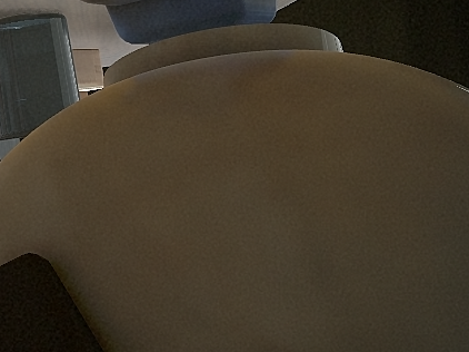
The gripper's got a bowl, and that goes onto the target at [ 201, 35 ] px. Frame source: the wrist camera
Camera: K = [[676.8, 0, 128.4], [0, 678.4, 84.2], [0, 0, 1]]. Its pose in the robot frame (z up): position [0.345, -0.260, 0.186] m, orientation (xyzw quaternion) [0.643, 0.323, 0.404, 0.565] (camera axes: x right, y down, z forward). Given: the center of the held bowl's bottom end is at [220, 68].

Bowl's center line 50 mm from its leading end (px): [252, 290]
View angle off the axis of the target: 85°
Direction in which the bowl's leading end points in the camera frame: [-0.10, -0.95, 0.29]
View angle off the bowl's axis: 73°
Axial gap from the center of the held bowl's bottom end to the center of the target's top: 8 mm
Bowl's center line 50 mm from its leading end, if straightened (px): [254, 281]
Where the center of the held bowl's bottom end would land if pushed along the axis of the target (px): [214, 33]
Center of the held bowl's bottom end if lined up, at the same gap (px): [206, 70]

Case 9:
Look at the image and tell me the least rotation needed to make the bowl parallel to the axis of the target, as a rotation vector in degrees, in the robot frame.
[4, 14, 0]

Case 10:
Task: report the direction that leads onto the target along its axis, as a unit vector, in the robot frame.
[0.00, 0.00, -1.00]

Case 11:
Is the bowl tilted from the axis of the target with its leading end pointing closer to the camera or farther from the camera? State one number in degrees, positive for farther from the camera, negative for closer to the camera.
15

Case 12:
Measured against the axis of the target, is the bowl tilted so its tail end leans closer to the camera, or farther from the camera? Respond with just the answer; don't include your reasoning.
Closer

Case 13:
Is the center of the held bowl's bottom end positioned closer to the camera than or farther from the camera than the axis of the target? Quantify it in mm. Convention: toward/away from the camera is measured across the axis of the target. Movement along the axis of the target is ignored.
Hard to tell from this view: somewhere between 7 mm closer and 6 mm farther. I'd look again from closer, or from another side.

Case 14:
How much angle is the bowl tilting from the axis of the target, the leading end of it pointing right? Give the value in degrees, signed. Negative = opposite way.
1

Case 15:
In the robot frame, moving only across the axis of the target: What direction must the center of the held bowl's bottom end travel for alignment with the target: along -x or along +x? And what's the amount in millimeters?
-x, 1 mm

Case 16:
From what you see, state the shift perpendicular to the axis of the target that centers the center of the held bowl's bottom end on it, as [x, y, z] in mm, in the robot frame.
[-0.6, -3.2, 0.0]
